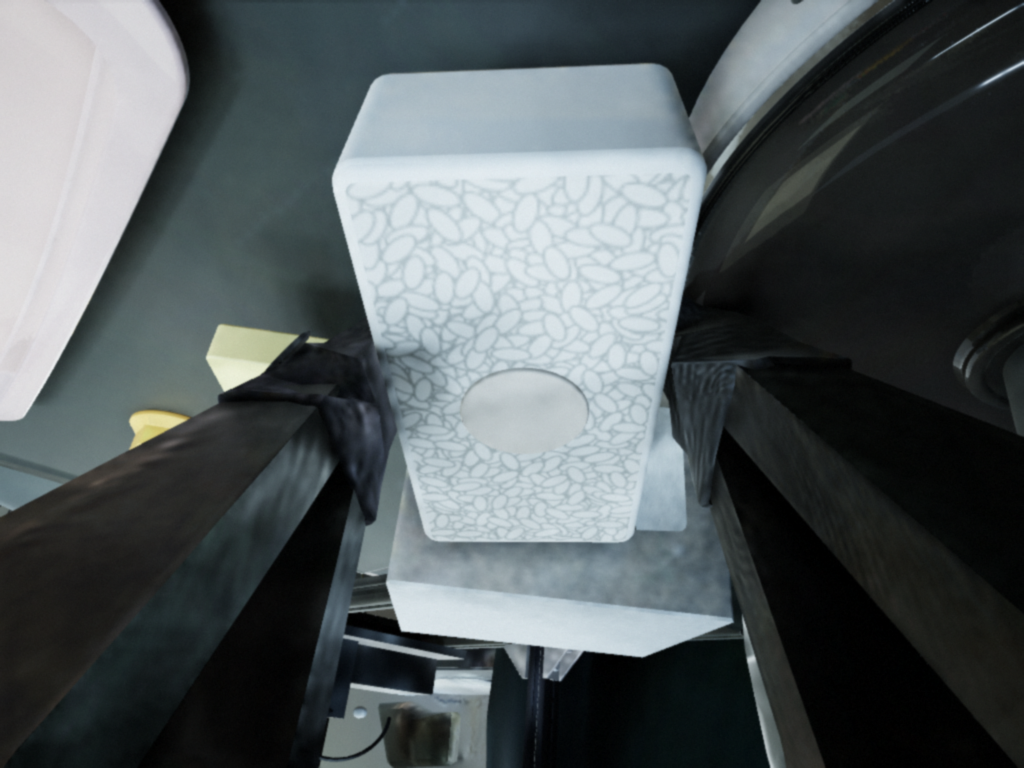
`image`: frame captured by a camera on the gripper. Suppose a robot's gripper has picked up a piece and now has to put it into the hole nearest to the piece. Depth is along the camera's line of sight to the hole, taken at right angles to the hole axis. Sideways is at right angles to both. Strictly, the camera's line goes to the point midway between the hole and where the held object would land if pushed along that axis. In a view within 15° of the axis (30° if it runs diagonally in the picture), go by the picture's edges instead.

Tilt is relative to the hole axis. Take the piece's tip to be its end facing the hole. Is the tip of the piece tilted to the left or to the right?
The tip is tilted to the right.

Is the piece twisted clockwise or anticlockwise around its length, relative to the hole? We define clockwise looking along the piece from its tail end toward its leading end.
Anticlockwise
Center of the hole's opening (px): (588, 457)
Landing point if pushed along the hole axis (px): (523, 507)
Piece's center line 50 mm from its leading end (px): (520, 270)
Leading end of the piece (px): (530, 489)

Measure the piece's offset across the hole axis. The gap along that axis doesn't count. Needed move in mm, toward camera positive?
-16.4 mm
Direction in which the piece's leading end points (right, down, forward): [0.05, 0.68, 0.73]
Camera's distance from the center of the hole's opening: 13.6 cm

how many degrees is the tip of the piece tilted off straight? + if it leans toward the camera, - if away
+9°

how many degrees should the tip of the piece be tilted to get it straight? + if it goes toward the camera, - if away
-9°
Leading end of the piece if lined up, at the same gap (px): (600, 436)
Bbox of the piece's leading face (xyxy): [429, 438, 632, 545]
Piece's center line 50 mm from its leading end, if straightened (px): (585, 344)

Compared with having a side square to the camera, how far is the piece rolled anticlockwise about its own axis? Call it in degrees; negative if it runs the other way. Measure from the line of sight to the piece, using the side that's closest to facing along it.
-2
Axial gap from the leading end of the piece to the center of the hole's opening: 11.0 mm

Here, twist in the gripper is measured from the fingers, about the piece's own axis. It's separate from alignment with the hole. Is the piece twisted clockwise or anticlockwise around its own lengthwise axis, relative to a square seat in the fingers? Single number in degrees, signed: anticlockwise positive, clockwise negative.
-2
